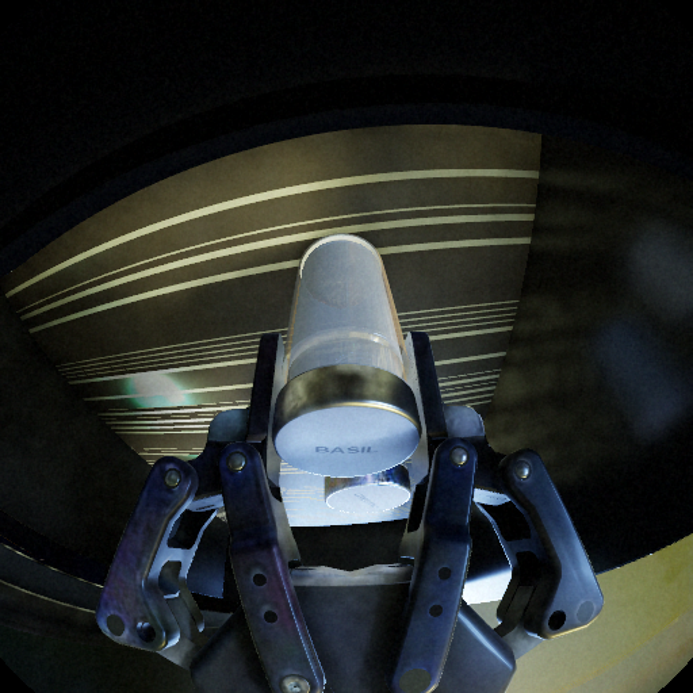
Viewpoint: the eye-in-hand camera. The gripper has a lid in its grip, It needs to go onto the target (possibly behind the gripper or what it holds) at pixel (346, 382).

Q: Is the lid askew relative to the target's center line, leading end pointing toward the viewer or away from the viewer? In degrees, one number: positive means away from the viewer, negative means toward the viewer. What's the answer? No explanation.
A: 0
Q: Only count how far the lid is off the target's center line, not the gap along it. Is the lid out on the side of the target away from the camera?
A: Yes
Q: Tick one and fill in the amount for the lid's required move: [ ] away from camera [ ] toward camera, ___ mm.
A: Toward camera, 2.1 mm
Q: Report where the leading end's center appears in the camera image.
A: (345, 410)
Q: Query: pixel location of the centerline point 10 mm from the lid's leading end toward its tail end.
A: (346, 437)
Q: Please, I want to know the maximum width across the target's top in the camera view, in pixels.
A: 126 px
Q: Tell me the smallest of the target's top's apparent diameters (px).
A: 83 px
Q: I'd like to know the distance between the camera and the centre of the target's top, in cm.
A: 10.7 cm
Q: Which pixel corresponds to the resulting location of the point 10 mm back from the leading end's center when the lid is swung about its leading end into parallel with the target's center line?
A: (346, 437)
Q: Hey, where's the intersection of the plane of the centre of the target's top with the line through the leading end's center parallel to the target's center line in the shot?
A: (344, 386)
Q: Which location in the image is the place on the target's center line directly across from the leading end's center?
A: (347, 406)
